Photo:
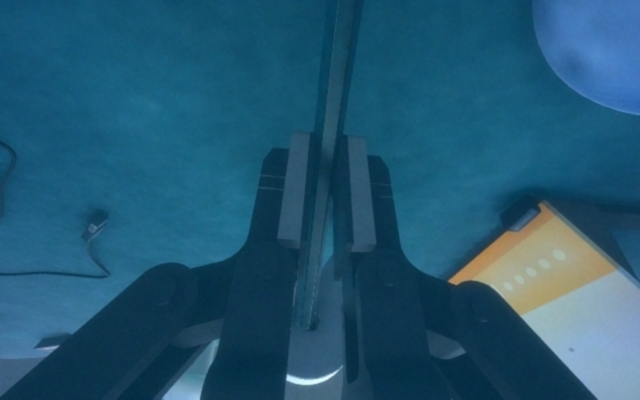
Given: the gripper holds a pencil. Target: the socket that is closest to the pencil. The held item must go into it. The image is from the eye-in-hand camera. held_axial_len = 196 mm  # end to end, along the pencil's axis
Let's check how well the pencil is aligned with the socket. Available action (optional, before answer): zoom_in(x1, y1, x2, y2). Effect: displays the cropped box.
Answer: zoom_in(260, 270, 360, 370)
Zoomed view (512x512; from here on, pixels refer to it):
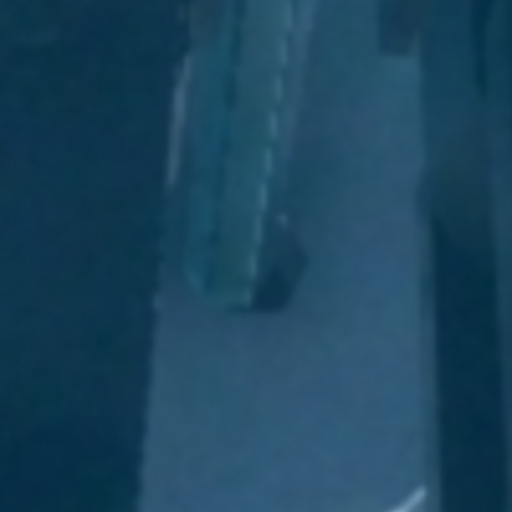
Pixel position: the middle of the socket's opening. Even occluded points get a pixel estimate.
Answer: [254, 260]
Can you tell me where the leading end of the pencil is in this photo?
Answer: [228, 270]
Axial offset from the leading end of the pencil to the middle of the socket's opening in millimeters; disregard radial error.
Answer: Unclear when looking along the axis: probably 0 to 10 mm. A side view would settle it.
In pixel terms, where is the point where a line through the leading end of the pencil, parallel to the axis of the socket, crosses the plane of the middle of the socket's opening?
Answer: [226, 276]
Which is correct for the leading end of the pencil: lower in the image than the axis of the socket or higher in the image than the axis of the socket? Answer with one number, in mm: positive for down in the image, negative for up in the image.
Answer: +1.5
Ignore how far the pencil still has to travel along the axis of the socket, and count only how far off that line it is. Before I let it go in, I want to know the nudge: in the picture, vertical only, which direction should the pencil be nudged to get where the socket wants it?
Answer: Up
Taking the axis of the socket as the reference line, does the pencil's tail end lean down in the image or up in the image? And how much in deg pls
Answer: Up, 15 degrees
